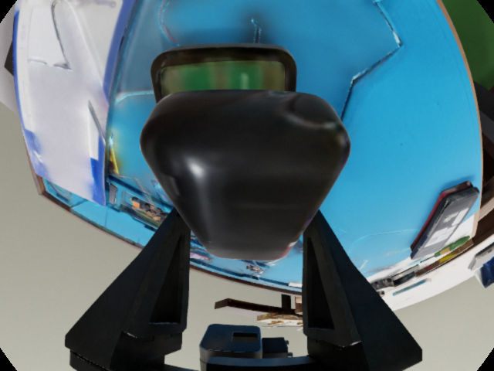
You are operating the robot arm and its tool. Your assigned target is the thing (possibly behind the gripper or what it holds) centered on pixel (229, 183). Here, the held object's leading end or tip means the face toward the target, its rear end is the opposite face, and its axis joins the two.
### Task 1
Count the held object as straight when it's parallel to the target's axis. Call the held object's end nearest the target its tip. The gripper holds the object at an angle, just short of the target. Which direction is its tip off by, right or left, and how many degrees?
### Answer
Left, 2 degrees
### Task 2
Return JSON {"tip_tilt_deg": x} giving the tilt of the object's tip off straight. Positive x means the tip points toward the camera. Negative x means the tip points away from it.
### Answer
{"tip_tilt_deg": 10}
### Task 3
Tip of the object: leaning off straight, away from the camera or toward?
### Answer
Toward
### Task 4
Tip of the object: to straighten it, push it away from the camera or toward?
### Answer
Away
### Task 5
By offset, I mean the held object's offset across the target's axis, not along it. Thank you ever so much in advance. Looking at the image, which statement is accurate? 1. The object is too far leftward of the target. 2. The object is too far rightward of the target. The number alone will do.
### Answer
2
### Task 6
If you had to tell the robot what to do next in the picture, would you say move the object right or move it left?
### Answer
I'd say move it left.
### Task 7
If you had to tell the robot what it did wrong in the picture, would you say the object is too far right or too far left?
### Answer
I'd say it's too far right.
